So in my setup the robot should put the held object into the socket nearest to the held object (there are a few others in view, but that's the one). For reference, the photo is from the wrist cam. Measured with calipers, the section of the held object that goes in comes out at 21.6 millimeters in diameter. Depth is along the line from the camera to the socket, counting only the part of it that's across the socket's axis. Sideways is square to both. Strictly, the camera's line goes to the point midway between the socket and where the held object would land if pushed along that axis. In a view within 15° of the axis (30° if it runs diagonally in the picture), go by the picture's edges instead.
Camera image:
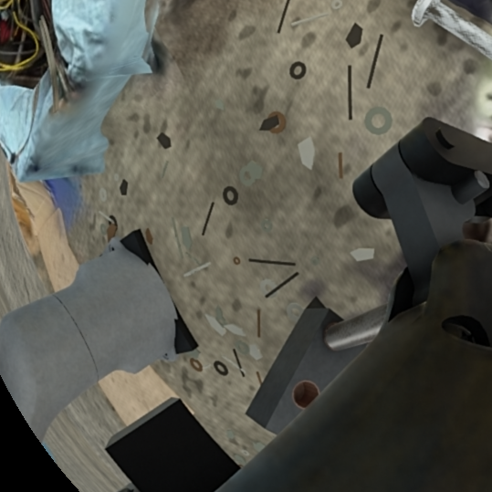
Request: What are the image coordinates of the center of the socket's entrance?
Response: (336, 336)
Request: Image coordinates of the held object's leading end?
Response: (335, 337)
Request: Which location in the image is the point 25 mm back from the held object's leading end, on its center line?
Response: (351, 332)
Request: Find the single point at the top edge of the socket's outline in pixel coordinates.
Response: (336, 323)
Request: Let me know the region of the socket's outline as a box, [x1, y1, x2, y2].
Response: [324, 323, 347, 349]
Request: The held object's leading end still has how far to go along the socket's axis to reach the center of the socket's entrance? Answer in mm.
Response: 4.9 mm
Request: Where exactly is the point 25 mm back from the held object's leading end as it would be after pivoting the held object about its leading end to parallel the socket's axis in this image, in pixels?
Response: (353, 339)
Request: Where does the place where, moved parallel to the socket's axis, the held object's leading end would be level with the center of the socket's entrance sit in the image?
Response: (332, 337)
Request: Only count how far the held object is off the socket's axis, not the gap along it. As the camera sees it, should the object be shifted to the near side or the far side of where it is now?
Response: the far side
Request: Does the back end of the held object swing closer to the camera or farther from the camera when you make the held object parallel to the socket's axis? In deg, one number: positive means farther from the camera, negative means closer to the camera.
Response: 5
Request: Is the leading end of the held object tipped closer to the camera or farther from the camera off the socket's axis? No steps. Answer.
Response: Farther
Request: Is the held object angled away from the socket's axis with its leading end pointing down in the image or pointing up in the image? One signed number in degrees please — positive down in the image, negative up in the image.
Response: 11
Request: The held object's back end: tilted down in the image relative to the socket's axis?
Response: No
